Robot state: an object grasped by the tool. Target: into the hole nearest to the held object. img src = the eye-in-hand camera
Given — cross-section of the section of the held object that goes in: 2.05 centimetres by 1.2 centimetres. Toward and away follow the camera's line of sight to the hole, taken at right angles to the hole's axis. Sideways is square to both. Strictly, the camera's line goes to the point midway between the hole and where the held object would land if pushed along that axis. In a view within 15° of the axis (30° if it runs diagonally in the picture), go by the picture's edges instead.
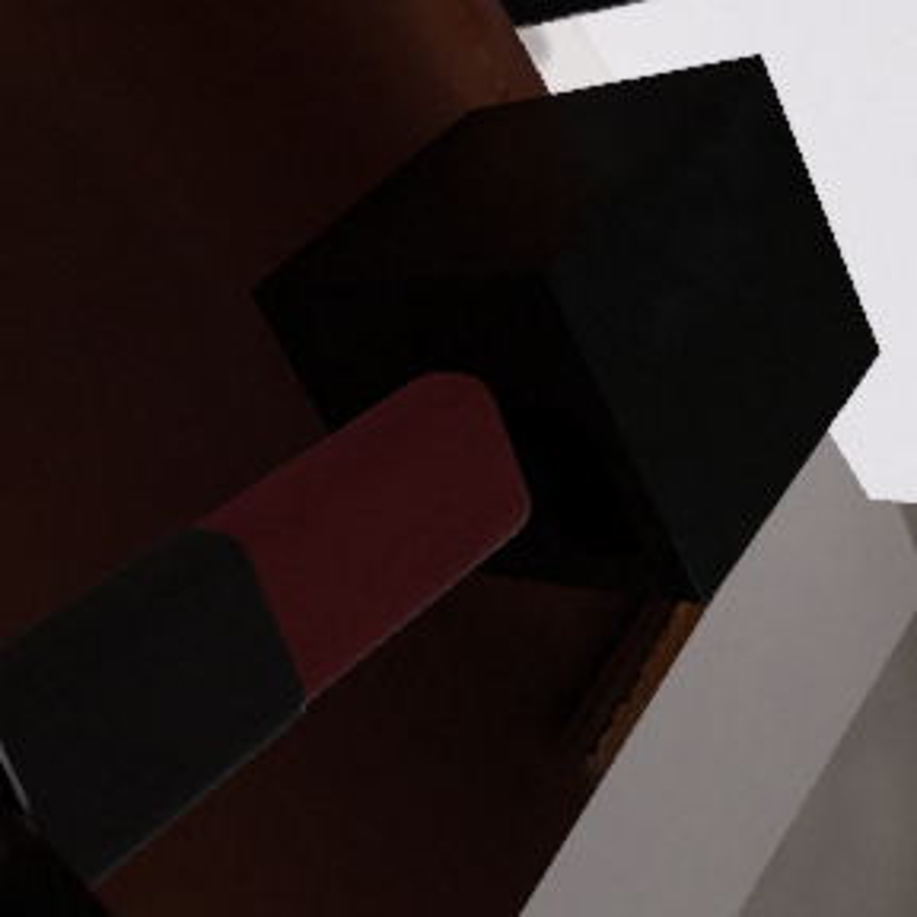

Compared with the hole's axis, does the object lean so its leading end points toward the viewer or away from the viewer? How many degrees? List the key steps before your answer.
If it were straight, the object would be seen about 57° from end-on
It's seen about 55° from end-on
Its back end leans 57 - 55 = 2° toward the viewer, so its leading end points away from the viewer
Answer: Away, 2 deg
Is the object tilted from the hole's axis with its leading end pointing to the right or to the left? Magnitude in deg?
Right, 8 deg
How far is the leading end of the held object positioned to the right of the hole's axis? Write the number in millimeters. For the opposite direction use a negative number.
-10.8
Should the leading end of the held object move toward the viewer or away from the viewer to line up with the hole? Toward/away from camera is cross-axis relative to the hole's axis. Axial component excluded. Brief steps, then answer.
Leading end at [489, 437], hole at [573, 483]
Gap along the axis ≈ 5.2 mm
Pushed straight in, it lands at [514, 410]
Its miss has a component of 15.2 px toward the viewer
Scale that way ≈ 4.83 px/mm
Offset = 15.2 / 4.83 = 3.1 mm
Answer: Away
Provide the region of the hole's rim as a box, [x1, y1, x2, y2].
[506, 408, 642, 556]
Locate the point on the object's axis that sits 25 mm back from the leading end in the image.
[330, 558]
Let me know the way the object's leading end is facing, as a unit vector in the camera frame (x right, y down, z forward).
[0.67, -0.41, 0.62]
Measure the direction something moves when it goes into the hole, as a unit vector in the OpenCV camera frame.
[0.58, -0.53, 0.62]
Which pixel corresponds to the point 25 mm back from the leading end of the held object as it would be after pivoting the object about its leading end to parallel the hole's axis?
[351, 587]
